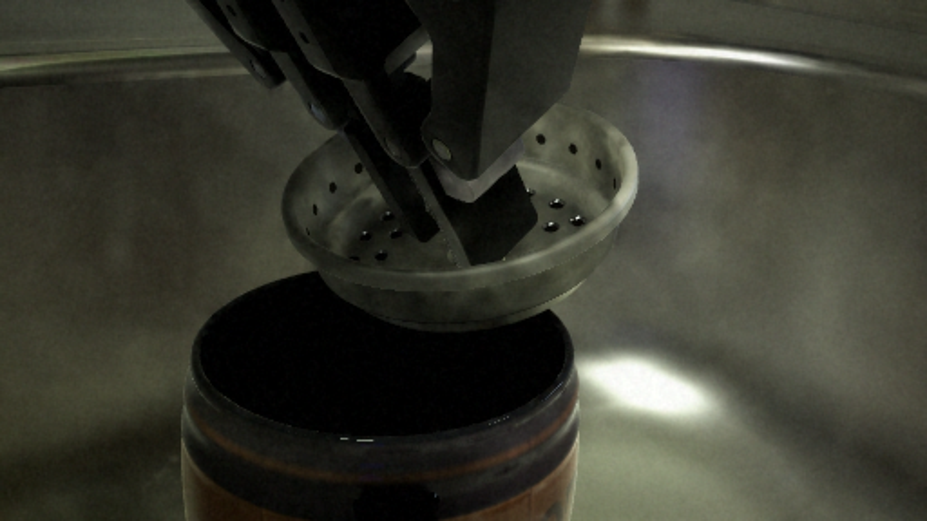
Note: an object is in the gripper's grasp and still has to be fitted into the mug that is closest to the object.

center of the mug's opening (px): [385, 336]
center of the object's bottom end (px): [468, 254]
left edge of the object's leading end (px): [341, 267]
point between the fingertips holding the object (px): [472, 229]
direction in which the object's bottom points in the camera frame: [0.11, 0.81, 0.57]
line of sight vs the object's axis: 55°
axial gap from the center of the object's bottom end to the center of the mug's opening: 10.2 mm
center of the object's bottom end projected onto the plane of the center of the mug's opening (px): [467, 292]
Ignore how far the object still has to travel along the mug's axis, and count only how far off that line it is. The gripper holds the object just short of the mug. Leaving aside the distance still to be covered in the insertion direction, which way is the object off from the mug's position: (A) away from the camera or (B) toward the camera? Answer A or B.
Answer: A
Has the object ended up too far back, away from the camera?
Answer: Yes
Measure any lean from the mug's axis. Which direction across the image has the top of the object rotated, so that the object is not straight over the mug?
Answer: Left
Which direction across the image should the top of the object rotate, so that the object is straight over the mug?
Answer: Right
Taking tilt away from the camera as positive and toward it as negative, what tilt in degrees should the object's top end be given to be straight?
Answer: +13°
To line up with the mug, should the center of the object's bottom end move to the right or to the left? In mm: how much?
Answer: 18.8 mm left
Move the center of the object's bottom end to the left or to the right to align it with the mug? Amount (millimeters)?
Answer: 18.8 mm left
